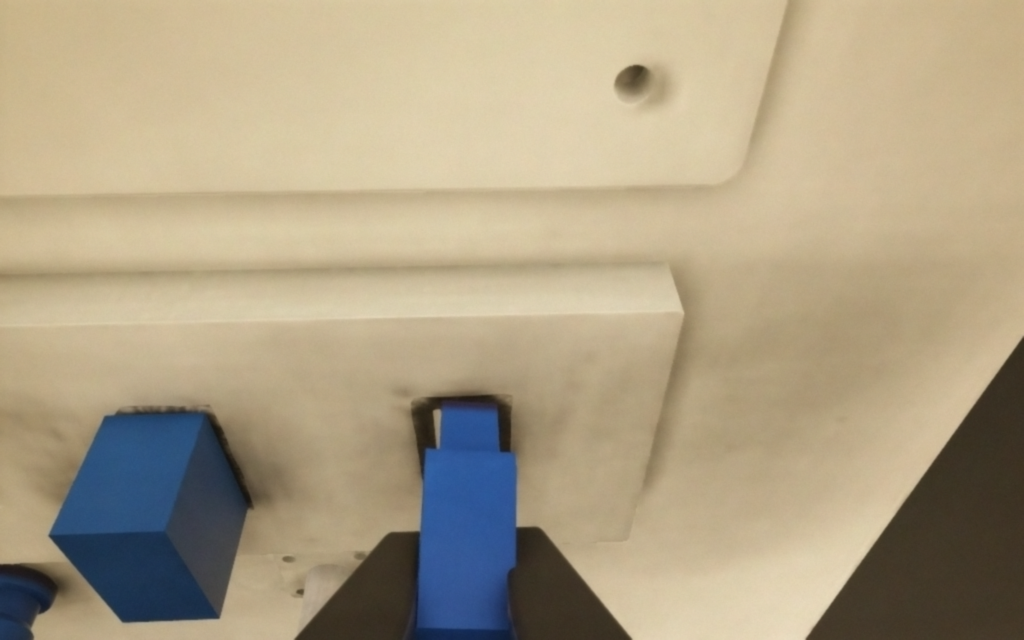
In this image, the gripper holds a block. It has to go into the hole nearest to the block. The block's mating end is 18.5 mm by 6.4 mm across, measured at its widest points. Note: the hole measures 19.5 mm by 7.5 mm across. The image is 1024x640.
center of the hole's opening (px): (464, 455)
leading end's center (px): (463, 461)
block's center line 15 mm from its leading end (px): (462, 559)
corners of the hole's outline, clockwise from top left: (431, 409), (492, 407), (493, 495), (440, 497)
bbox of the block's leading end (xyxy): [433, 400, 497, 515]
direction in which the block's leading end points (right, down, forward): [-0.05, -0.52, 0.85]
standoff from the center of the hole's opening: 4.2 mm
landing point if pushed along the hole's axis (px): (463, 433)
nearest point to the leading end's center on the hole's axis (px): (464, 482)
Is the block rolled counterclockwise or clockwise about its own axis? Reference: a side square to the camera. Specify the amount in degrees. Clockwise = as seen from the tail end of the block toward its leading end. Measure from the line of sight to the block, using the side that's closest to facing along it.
4° clockwise
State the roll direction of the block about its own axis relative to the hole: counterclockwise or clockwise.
clockwise
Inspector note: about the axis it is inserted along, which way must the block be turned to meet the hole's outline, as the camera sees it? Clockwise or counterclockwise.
counterclockwise
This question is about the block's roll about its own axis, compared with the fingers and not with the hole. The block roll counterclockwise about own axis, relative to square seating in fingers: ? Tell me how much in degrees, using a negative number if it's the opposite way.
-6
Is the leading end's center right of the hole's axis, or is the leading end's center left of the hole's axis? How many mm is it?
0.1 mm left
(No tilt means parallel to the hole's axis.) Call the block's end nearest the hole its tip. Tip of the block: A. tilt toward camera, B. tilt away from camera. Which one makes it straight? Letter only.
A
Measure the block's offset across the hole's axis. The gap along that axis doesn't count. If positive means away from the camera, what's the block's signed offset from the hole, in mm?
-4.7 mm
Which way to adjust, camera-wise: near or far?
Far.
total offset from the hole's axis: 4.7 mm
